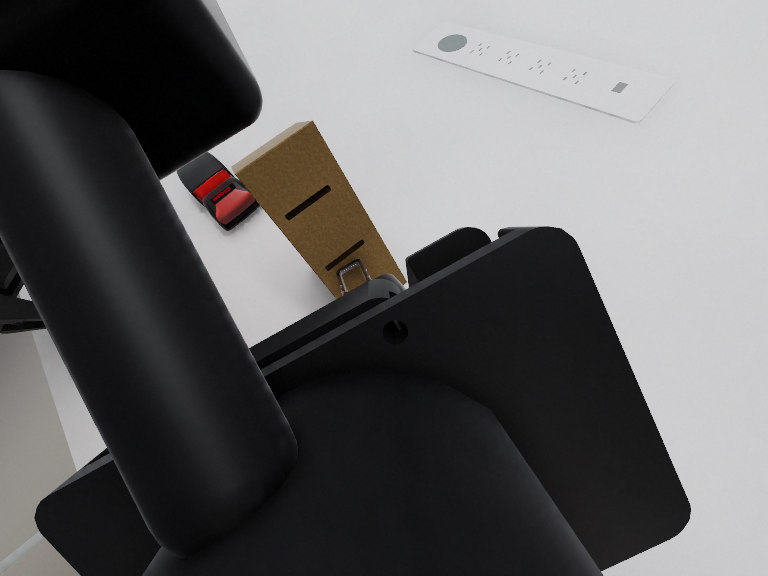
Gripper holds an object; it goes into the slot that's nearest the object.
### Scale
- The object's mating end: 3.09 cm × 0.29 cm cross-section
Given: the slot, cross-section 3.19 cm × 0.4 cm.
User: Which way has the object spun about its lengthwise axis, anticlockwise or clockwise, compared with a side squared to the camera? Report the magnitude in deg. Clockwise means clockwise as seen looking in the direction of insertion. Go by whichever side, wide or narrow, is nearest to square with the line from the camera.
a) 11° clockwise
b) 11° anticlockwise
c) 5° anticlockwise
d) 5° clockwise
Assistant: b

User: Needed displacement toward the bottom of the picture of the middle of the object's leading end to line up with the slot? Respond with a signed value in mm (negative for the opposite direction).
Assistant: -6.7

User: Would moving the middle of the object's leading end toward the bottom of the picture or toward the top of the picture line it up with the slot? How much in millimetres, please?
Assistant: 6.7 mm up

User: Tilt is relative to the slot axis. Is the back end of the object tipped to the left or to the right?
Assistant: left

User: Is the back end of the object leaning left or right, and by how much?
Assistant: Left, 9°

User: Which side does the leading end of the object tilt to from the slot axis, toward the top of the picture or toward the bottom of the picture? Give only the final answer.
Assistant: Up

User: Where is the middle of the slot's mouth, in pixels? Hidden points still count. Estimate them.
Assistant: (345, 255)

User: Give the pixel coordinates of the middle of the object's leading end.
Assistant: (348, 264)

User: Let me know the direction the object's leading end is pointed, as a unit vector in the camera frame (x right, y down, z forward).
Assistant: [-0.29, -0.56, 0.78]

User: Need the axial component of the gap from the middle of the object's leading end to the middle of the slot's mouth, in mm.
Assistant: 1.5

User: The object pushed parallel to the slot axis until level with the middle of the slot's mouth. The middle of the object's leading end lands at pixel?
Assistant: (347, 264)

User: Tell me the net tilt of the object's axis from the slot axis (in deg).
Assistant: 13
